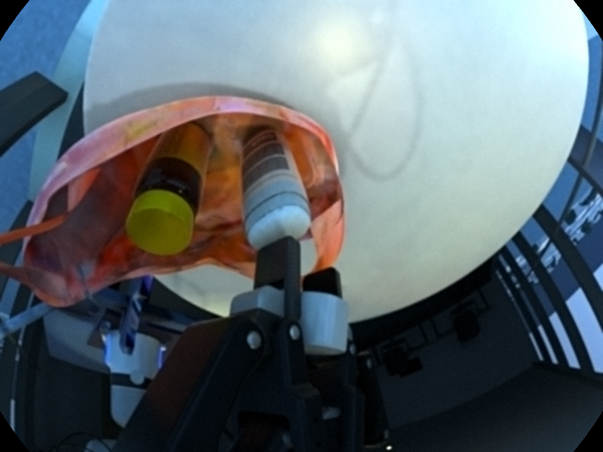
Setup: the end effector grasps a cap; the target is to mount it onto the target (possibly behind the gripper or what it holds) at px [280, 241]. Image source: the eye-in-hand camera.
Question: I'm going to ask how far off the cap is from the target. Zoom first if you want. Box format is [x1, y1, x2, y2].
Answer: [200, 200, 380, 380]
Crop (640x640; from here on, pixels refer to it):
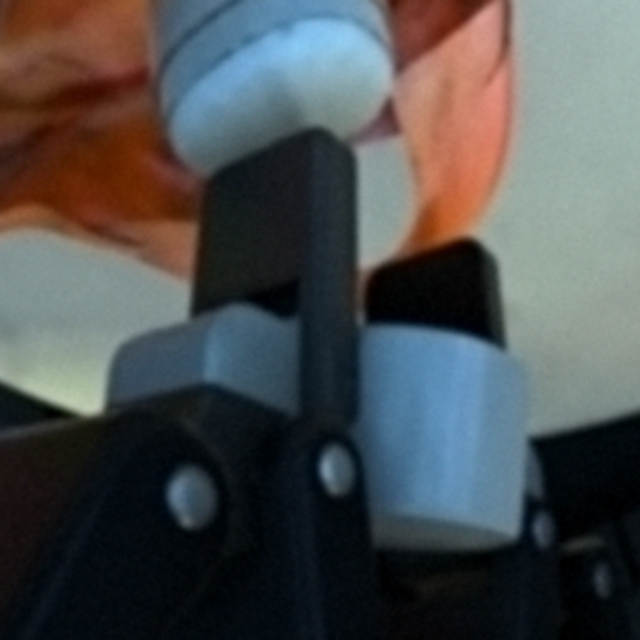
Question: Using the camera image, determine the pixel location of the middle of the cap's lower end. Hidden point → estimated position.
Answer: (361, 373)
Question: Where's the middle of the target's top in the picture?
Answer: (287, 146)
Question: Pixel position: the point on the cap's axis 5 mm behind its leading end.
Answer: (356, 410)
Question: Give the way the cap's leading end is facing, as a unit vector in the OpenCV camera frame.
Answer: [0.13, -0.80, 0.58]
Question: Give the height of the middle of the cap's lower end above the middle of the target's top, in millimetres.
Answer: 40.7 mm
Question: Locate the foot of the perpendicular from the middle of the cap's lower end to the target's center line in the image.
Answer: (335, 383)
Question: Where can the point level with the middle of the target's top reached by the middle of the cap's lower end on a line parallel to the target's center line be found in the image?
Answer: (308, 136)
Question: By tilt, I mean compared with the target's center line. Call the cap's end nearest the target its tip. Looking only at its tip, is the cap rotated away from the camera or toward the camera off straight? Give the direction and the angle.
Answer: Toward the camera, 6°
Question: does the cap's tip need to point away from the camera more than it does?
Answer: yes
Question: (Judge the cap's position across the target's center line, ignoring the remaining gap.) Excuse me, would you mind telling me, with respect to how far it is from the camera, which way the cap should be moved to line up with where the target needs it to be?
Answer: Farther from the camera
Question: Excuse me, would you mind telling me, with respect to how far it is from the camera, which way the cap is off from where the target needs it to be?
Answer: Too near the camera
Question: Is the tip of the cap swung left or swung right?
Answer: It's swung right.
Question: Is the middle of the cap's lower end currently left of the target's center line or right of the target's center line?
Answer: Right
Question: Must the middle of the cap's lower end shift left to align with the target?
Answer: Yes
